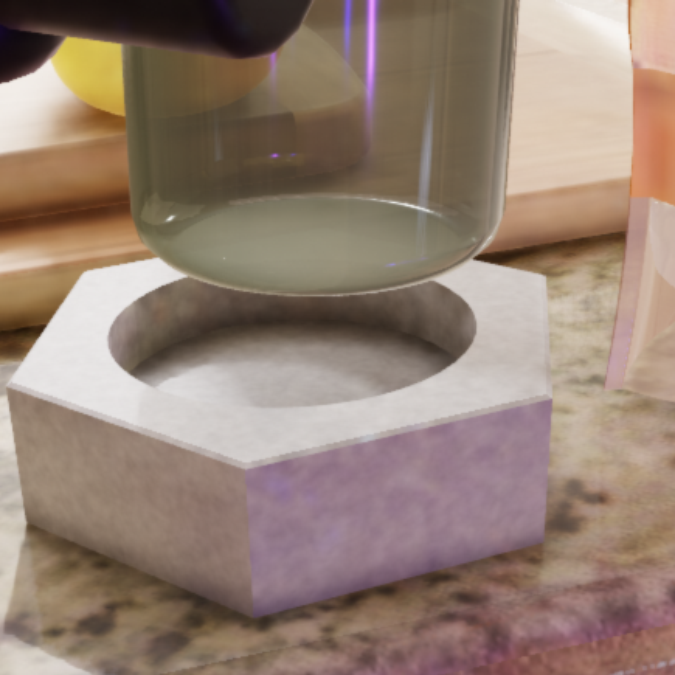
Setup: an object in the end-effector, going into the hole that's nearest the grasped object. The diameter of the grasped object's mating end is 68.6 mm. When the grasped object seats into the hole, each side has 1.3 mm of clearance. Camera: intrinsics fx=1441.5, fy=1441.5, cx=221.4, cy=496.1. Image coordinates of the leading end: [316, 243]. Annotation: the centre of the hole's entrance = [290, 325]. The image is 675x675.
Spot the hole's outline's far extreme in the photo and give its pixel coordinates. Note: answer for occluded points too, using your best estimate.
[289, 259]

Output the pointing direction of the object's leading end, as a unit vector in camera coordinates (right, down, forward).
[0.03, 0.87, 0.48]

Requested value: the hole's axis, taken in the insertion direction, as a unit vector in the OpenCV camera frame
[0.06, 0.86, 0.50]

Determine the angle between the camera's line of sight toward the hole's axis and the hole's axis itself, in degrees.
67

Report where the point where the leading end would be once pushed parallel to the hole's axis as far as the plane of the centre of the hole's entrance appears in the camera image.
[318, 326]

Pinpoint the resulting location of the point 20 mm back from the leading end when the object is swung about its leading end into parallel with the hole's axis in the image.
[313, 137]

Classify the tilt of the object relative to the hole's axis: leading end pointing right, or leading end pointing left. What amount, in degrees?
2 deg left

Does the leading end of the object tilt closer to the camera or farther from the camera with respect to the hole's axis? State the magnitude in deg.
1 deg closer

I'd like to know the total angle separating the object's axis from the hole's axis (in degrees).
2
